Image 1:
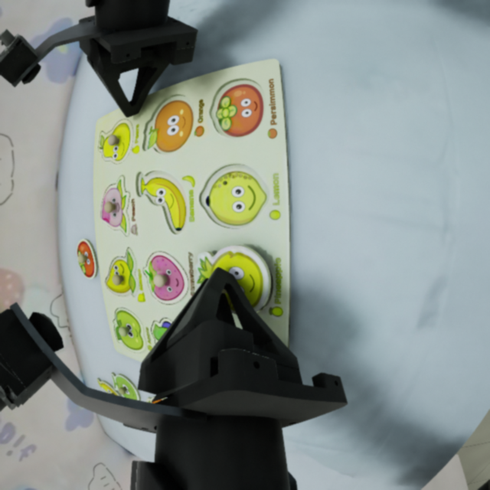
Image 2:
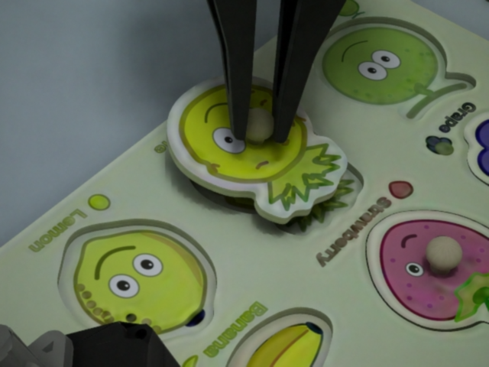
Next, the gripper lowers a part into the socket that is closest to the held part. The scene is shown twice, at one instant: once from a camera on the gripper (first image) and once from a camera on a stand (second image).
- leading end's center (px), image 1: (230, 279)
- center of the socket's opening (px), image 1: (233, 283)
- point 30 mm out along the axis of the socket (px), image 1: (216, 294)
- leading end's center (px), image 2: (255, 148)
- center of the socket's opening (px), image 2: (272, 168)
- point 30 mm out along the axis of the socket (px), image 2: (278, 108)
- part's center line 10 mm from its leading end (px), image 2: (259, 130)
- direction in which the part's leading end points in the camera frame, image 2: [-0.13, 0.58, 0.80]
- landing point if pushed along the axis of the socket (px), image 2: (253, 173)
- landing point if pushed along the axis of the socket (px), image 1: (237, 275)

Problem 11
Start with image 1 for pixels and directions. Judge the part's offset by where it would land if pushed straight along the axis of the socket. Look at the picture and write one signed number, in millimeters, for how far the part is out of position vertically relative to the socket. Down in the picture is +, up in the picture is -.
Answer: -7 mm

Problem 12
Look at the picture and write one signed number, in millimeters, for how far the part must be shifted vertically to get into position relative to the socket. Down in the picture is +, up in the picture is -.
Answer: +7 mm

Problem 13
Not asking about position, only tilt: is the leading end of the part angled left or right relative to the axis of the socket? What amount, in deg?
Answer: right, 8 degrees

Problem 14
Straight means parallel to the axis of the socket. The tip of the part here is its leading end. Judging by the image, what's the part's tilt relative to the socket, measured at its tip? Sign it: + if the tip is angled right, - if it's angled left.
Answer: 8°

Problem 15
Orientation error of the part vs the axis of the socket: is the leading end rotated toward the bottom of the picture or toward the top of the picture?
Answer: down

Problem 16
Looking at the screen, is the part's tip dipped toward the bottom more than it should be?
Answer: Yes

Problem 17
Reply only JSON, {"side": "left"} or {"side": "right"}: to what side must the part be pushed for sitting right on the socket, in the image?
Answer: {"side": "left"}

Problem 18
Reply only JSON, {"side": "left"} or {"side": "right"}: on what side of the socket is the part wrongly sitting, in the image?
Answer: {"side": "right"}
